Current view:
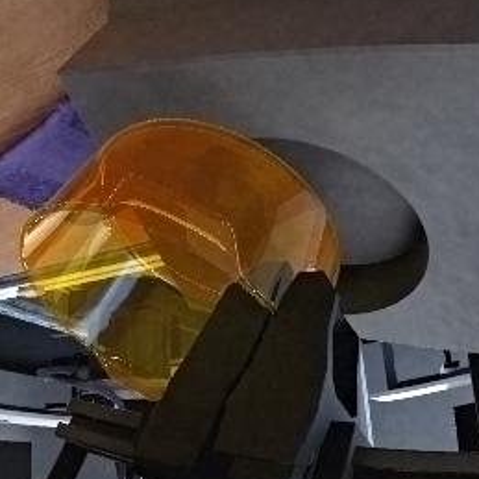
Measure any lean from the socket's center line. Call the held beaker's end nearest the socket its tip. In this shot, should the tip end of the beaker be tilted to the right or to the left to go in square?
It should be tilted to the left.
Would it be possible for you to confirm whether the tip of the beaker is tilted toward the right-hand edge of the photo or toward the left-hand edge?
It is tilted toward the right-hand edge.
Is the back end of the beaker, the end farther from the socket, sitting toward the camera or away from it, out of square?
Toward the camera
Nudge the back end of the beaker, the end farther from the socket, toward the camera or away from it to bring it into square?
Away from it
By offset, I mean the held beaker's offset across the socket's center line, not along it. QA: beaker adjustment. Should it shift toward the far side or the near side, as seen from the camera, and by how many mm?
Far side, 2.8 mm
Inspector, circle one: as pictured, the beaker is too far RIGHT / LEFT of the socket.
Left
